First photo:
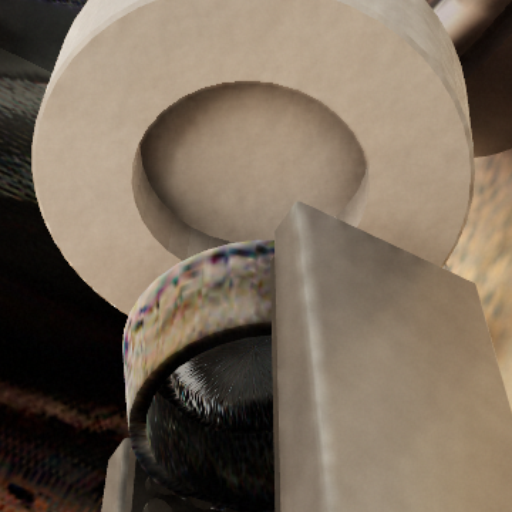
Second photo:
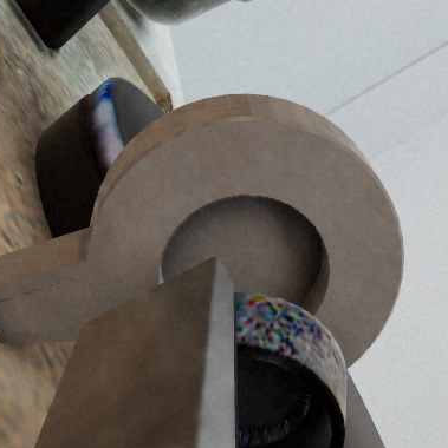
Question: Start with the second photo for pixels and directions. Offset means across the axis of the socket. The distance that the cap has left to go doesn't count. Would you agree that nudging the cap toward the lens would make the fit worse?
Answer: No
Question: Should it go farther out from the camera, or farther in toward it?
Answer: Farther in toward the camera, 1.5 mm.
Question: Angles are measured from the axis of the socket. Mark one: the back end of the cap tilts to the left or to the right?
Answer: left
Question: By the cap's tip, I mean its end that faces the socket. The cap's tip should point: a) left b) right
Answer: a
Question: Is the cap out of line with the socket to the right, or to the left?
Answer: left
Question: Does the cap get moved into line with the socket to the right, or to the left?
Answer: right
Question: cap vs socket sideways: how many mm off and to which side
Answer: 1.8 mm, left
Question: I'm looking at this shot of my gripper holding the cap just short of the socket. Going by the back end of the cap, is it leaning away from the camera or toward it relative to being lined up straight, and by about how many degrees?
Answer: Away from the camera, 5°
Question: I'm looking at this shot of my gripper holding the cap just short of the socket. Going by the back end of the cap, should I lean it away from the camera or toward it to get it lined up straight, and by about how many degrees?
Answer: Toward the camera, 5°
